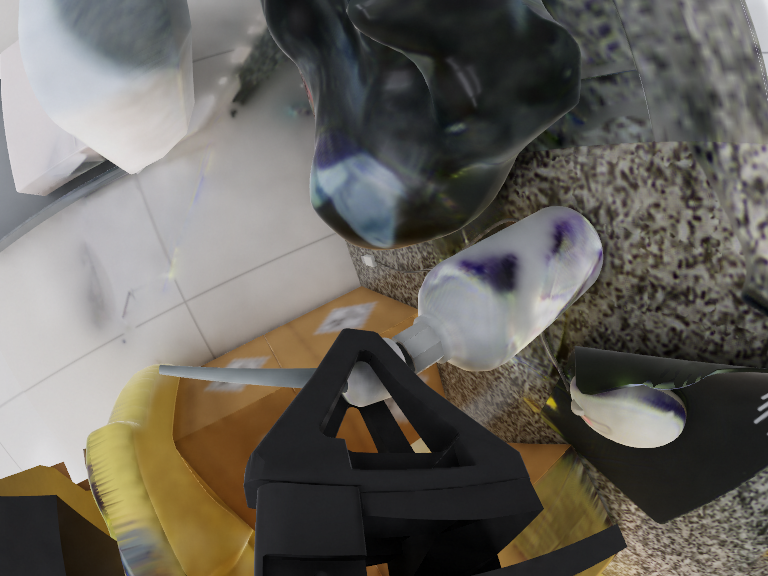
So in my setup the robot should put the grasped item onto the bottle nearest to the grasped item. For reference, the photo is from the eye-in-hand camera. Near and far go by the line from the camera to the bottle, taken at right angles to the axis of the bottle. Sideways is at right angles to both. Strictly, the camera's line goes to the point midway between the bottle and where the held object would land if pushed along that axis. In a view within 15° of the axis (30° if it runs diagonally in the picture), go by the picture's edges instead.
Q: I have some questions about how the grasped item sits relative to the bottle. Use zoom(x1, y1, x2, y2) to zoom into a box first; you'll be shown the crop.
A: zoom(250, 250, 520, 520)
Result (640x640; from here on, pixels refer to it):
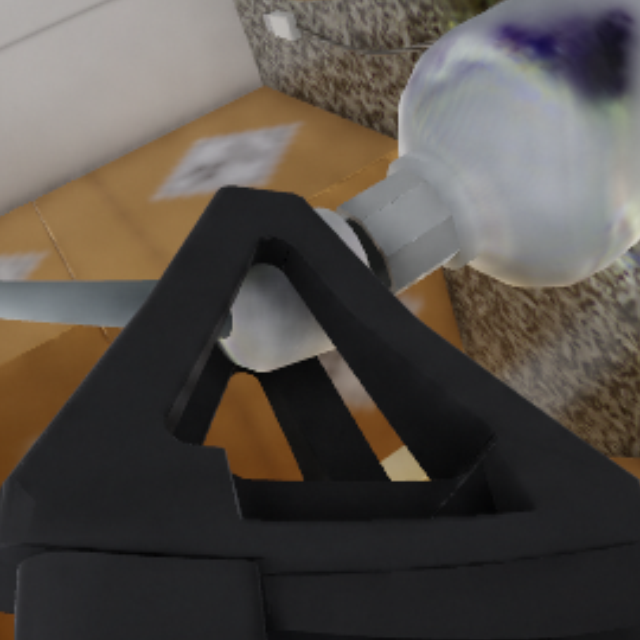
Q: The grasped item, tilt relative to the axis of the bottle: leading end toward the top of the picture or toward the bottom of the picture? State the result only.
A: Down
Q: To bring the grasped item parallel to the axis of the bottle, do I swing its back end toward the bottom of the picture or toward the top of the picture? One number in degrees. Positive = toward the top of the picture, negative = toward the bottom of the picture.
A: -12
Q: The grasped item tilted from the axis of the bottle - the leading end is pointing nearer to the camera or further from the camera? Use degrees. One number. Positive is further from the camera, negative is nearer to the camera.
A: 17
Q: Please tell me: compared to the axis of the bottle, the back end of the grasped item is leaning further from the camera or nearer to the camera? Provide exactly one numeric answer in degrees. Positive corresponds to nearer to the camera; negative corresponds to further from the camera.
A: 17
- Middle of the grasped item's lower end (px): [330, 276]
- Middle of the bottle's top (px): [363, 255]
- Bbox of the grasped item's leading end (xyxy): [291, 207, 374, 343]
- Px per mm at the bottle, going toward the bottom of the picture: 5.5
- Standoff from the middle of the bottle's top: 7.4 mm
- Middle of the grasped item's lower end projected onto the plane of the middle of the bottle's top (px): [363, 255]
